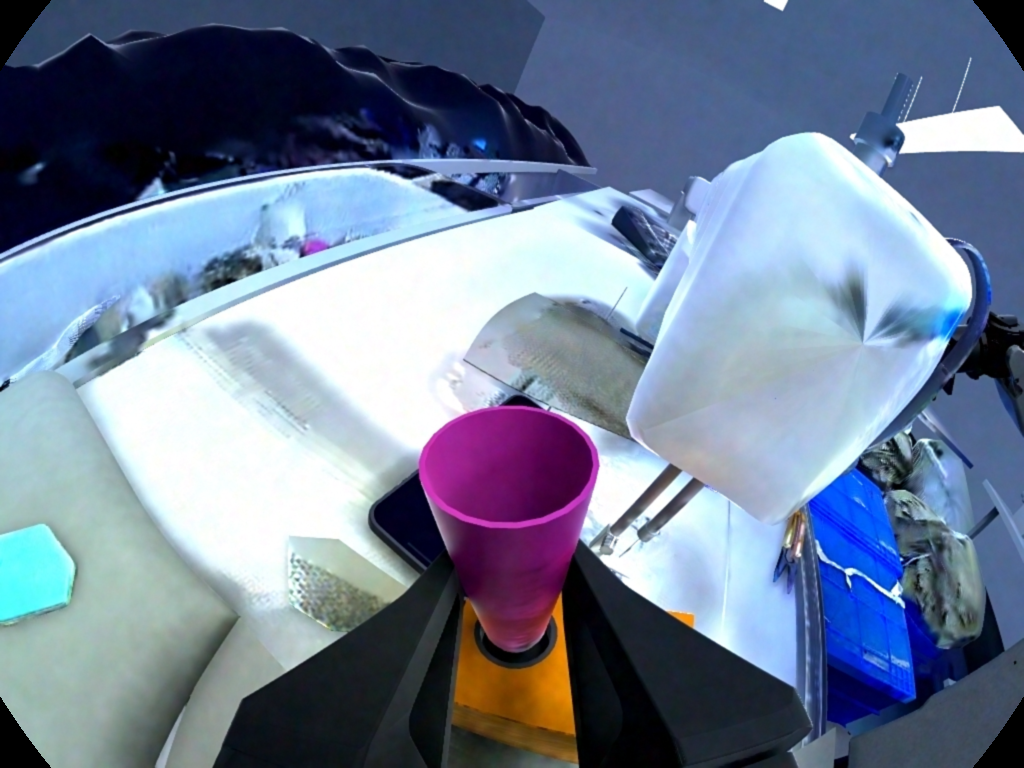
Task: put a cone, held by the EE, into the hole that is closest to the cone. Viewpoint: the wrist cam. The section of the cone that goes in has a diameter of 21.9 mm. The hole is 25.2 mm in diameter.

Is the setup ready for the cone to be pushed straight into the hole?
Yes. It's lined up and straight, so push it straight in.
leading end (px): [515, 631]
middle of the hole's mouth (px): [515, 631]
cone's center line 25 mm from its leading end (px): [514, 599]
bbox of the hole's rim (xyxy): [479, 601, 551, 663]
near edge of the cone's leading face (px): [514, 653]
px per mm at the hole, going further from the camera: 2.4
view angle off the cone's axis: 24°
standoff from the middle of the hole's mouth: 1.2 mm
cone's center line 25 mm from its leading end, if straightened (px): [516, 600]
